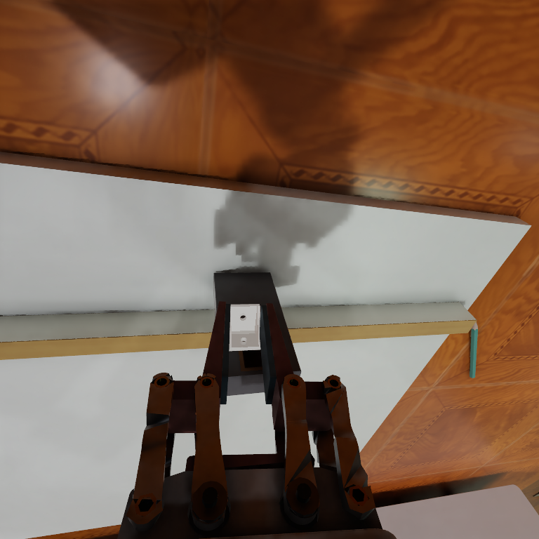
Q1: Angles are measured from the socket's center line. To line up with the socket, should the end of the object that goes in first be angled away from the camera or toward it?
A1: away
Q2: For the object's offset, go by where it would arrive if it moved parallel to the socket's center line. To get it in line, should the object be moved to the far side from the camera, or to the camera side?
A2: To the camera side, 2.0 mm.
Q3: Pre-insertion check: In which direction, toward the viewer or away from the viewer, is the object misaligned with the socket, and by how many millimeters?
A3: Away from the viewer, 2.0 mm
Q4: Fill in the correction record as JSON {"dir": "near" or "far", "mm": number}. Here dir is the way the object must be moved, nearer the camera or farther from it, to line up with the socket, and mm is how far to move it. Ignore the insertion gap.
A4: {"dir": "near", "mm": 2.0}
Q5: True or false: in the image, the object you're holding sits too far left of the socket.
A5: True
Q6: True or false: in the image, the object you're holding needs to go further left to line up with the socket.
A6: False
